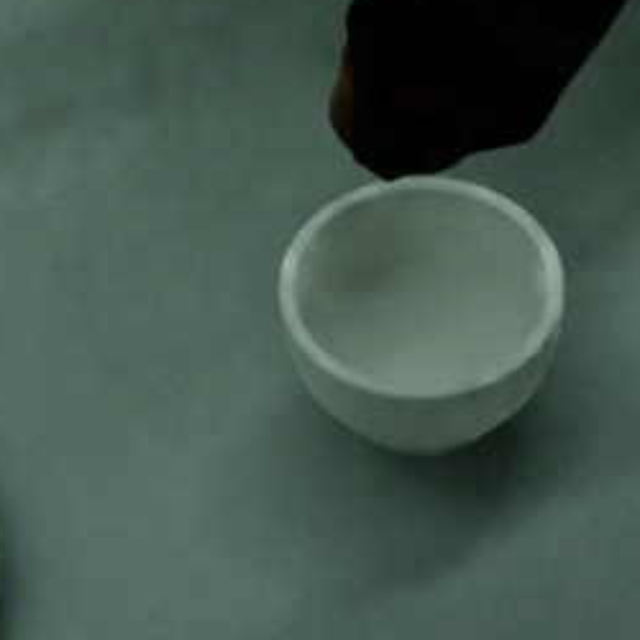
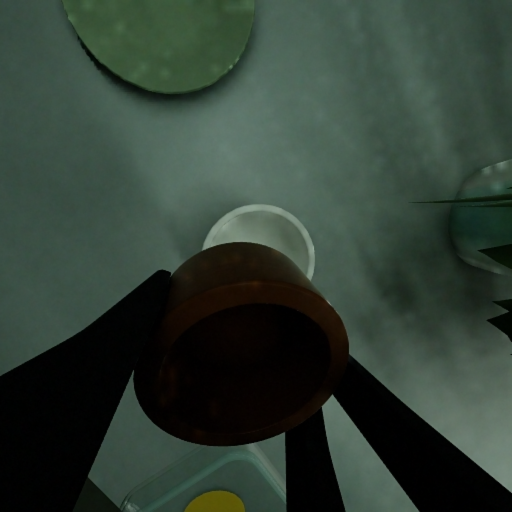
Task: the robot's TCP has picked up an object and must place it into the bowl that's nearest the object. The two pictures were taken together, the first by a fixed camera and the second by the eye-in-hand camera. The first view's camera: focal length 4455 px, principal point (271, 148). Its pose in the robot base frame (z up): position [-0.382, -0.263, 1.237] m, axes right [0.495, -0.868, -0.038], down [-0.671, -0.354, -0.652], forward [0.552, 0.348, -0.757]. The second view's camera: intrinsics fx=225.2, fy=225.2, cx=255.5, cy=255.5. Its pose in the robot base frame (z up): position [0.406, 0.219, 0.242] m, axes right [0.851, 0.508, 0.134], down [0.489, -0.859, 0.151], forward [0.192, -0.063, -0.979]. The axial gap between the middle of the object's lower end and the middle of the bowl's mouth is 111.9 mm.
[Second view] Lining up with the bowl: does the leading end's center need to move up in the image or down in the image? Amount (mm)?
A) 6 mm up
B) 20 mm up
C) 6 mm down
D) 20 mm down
C

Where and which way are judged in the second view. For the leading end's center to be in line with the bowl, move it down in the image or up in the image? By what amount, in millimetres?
6 mm down

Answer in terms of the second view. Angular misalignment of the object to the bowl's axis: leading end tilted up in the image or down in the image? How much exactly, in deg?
13° up

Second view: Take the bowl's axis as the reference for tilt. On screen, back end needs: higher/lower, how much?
Higher, 13°

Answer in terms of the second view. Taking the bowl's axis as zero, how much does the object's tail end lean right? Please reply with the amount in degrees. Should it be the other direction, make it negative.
3

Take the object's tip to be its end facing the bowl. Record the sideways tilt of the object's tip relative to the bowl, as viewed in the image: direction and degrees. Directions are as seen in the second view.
Left, 3°

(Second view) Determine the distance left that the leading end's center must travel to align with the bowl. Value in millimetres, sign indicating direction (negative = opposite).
-24

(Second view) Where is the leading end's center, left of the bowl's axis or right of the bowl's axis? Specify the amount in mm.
24 mm left
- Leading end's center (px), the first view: (401, 122)
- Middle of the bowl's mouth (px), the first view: (421, 283)
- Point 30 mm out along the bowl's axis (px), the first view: (420, 227)
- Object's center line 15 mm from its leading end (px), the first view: (411, 89)
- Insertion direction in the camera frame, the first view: [0.04, 0.65, 0.76]
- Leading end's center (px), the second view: (238, 310)
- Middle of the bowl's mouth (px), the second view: (259, 263)
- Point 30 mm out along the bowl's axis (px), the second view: (266, 271)
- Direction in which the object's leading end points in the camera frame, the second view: [-0.18, -0.36, 0.91]
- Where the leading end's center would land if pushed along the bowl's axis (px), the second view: (230, 257)
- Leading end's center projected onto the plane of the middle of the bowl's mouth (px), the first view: (407, 340)

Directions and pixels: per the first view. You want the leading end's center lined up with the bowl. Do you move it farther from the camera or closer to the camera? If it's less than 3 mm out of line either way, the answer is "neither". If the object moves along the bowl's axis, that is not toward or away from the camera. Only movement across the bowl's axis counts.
Farther

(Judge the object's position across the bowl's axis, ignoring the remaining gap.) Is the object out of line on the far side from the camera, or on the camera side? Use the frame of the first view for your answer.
On the camera side, 25 mm.
